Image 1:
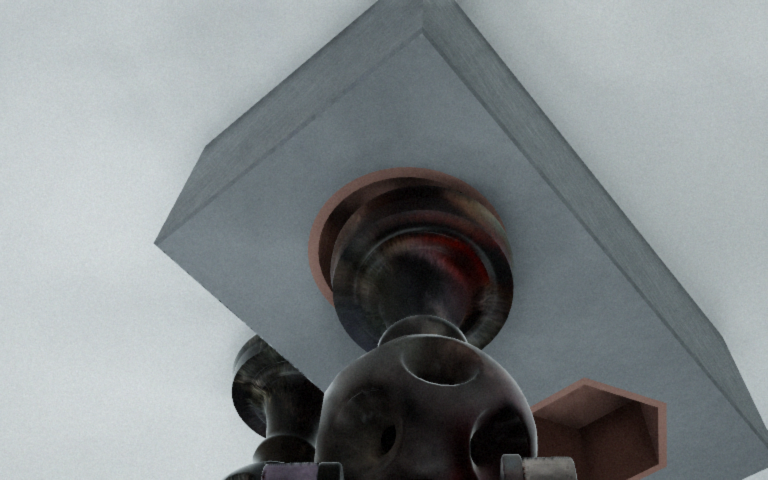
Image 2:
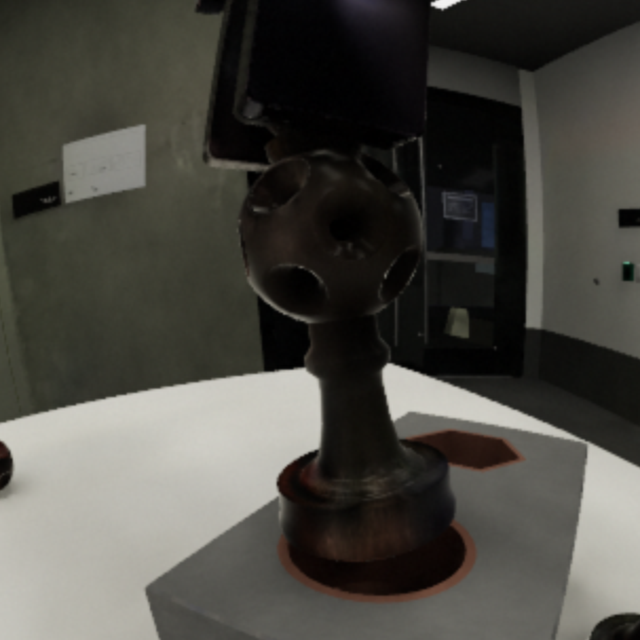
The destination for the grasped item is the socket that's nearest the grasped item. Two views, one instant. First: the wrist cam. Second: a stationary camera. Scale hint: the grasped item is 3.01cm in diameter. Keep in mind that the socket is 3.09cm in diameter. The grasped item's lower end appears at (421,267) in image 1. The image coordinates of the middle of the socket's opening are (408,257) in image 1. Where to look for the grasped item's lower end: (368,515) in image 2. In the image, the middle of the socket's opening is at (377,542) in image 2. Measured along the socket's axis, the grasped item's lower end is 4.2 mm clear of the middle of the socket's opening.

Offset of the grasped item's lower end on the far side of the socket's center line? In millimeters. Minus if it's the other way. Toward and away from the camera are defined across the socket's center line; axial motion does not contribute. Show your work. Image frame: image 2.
Image 2: leading end at (368,515), socket at (377,542)
Image 1: leading end at (421,267), socket at (408,257)
Let g be the gap along the axis, d the offset away from image 2's camera, and s the offset to the right in image 2
s ≈ -1.7 mm
In image 2 it looks 4.6 mm out along the axis: 0.86 g + 0.51 d + 0.01 s = 4.6
In image 1 it looks 2.4 mm across the axis (right is positive): 0.92 d - 0.4 s = 2.4
Solving: g = 4.3 mm, d = 1.9 mm
So: 1.9
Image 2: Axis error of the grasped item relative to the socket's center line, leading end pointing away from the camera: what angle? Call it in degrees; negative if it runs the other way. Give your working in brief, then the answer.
If it were straight, the grasped item would be seen about 63° from end-on
It's seen about 61° from end-on
Its back end leans 63 - 61 = 2° toward the camera, so its leading end points away from the camera
So: 2
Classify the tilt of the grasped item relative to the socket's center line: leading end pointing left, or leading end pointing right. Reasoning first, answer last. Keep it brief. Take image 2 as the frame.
Leading end at (368,515)
50 mm back along its center line: (322,210)
If it were straight, that would be at (364,208)
The difference has a component of 41.3 px left
At about 7.04 px/mm, that's 41.3 / 7.04 = 5.9 mm
Its back end leans asin(5.9 / 50) = 7° that way, so its leading end points right
So: Right
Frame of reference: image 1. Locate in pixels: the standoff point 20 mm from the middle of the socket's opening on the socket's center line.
(405,329)
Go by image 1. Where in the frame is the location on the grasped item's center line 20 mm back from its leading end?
(423,330)
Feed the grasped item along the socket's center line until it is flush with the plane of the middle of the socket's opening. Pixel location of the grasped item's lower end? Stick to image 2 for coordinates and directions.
(367,536)
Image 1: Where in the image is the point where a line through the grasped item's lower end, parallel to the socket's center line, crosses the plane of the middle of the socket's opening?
(422,253)
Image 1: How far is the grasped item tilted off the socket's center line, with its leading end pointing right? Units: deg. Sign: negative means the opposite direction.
-1
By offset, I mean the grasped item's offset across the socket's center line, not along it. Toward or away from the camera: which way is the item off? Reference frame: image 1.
Toward the camera
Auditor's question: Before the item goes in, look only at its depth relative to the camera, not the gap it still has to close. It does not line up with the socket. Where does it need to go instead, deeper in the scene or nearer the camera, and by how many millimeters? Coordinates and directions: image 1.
Deeper in the scene, 0.7 mm
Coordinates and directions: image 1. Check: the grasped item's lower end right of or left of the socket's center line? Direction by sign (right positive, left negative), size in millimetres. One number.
2.4
